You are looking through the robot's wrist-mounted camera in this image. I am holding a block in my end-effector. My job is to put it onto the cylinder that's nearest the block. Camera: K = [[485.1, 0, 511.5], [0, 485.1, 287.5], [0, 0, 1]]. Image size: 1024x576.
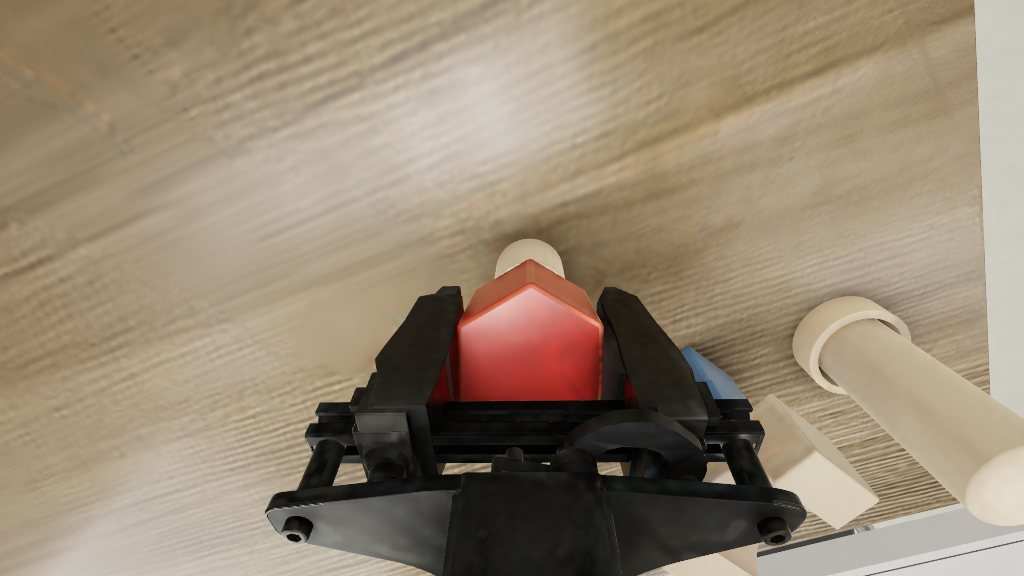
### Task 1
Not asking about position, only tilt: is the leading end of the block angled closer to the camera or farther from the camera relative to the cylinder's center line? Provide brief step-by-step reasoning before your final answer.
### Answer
If it were straight, the block would be seen about 27° from end-on
It's seen about 17° from end-on
Its rear end leans 27 - 17 = 10° closer to the camera, so its leading end points farther from the camera
=> farther

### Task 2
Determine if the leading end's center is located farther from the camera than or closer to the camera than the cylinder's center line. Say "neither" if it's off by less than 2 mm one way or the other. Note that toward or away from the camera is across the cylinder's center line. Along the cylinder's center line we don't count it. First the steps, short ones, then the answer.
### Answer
Leading end at (529, 322), cylinder at (529, 298)
Gap along the axis ≈ 16.6 mm
Pushed straight on, it lands at (529, 302)
Its miss has a component of 3.7 px farther from the camera
Scale that way ≈ 2.44 px/mm
Offset = 3.7 / 2.44 = 1.5 mm
=> neither
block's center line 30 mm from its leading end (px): (530, 352)
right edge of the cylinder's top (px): (568, 297)
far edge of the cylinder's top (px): (530, 332)
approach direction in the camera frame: [0.03, -0.39, 0.92]
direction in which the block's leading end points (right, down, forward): [0.03, -0.22, 0.98]
